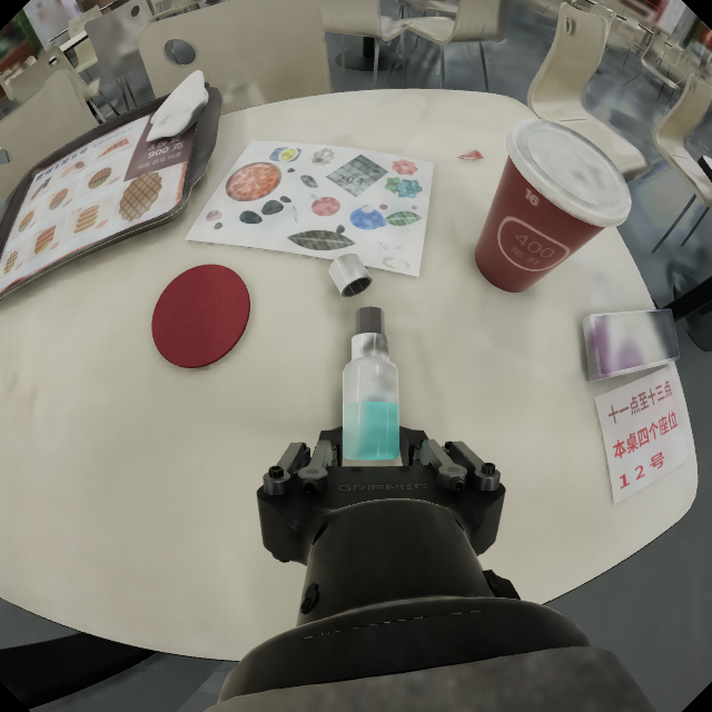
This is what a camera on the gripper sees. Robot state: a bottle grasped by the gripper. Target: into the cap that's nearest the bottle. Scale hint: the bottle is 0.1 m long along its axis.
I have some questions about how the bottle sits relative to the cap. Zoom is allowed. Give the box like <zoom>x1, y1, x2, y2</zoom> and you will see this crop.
<zoom>280, 250, 470, 440</zoom>
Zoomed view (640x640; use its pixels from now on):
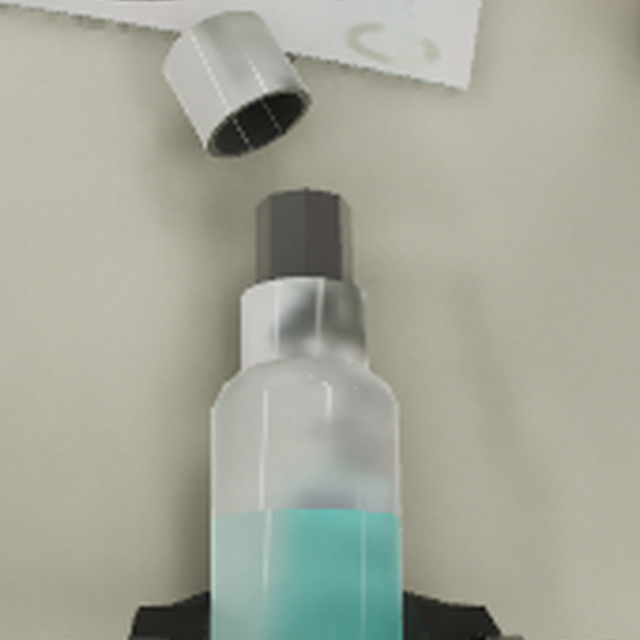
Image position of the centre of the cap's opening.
[259, 124]
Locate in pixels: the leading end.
[303, 207]
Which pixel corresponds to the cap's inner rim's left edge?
[215, 148]
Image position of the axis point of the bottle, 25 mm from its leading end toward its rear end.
[304, 322]
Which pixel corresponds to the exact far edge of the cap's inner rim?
[269, 141]
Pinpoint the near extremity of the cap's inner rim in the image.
[248, 105]
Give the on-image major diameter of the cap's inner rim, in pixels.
100
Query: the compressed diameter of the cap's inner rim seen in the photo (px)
41
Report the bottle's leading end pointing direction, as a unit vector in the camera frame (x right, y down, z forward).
[0.00, -0.97, 0.26]
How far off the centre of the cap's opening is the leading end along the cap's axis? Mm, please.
21.4 mm
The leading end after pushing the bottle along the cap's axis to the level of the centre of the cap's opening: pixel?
[256, 126]
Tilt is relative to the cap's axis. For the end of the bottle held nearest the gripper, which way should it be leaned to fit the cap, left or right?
right
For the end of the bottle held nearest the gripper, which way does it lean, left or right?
left
